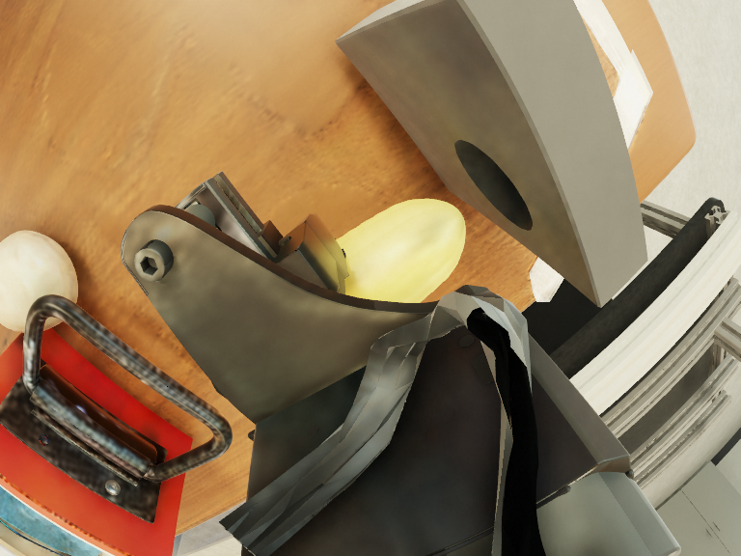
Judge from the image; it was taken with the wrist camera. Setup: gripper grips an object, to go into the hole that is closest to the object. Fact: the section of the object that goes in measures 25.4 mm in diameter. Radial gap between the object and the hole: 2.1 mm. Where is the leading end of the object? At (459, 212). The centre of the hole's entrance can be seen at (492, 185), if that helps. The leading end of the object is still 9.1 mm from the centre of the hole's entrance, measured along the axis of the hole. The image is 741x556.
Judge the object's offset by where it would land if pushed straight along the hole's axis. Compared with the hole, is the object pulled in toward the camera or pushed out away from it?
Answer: Pushed out

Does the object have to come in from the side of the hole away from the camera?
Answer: Yes

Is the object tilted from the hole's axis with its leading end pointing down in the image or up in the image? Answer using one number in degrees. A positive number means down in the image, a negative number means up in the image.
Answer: 3

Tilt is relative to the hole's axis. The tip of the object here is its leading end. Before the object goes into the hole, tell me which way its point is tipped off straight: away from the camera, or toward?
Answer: Away

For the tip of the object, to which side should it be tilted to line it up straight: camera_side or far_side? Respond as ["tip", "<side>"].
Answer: ["tip", "camera_side"]

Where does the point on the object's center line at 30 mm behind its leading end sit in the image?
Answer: (378, 272)

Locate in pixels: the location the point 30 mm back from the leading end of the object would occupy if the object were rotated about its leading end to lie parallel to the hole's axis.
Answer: (382, 277)

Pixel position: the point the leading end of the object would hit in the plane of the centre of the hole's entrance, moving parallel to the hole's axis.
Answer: (482, 193)
